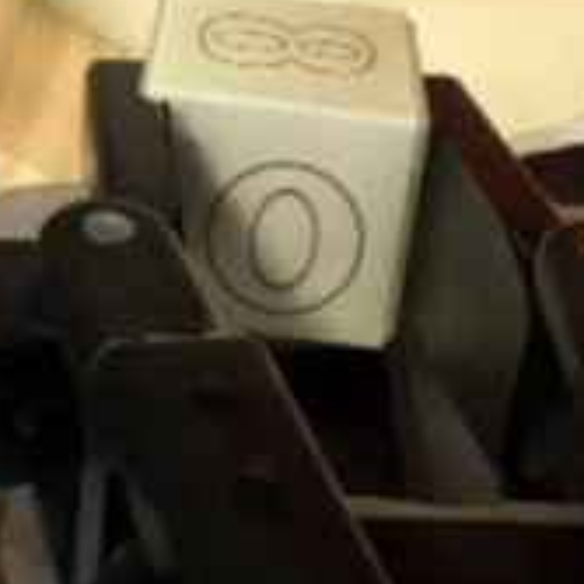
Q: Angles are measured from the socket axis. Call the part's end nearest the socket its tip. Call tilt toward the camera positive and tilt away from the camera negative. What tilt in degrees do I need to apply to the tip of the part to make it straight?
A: +4°

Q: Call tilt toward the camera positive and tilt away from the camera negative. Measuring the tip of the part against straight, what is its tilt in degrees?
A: -4°

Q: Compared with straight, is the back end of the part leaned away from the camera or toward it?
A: Toward the camera

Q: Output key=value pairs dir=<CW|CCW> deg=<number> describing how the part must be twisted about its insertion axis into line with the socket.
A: dir=CCW deg=3

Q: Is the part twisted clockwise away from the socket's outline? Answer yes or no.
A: Yes

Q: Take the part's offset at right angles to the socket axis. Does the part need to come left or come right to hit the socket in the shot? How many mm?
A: Left, 3.1 mm

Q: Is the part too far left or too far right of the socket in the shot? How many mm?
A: Right, 3.1 mm

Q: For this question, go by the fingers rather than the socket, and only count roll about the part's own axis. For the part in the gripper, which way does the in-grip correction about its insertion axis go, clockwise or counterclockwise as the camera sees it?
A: counterclockwise

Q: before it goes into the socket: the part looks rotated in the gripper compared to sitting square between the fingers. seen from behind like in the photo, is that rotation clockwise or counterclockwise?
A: clockwise

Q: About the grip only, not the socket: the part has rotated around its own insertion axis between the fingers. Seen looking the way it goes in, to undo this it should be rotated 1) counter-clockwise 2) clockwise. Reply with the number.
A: 1

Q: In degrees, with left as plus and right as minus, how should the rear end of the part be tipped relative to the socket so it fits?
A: +15°

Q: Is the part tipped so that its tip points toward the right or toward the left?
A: Its tip points toward the left.
